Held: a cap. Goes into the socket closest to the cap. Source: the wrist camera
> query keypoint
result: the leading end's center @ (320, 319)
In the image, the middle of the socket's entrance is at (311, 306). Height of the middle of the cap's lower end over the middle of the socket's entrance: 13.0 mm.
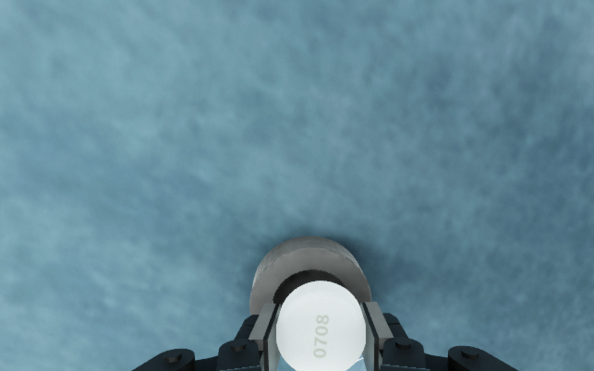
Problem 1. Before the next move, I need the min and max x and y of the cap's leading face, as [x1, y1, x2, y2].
[279, 280, 361, 357]

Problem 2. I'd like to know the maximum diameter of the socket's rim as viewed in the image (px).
79 px

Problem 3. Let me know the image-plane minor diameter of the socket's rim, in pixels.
70 px

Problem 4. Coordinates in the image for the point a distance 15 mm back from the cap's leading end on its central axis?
(321, 334)

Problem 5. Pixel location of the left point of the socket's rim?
(272, 313)

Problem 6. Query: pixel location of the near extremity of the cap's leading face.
(314, 280)

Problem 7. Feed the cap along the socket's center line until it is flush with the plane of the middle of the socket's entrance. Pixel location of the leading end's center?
(318, 305)

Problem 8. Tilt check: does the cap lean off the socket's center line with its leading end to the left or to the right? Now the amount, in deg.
Right, 4 degrees

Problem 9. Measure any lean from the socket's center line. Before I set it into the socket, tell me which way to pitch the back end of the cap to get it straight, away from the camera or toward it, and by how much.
Away from the camera by 7°

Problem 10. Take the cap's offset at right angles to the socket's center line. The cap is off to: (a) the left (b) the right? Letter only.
b

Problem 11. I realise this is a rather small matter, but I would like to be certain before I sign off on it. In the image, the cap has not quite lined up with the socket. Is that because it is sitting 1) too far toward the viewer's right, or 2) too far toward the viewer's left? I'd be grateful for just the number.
1
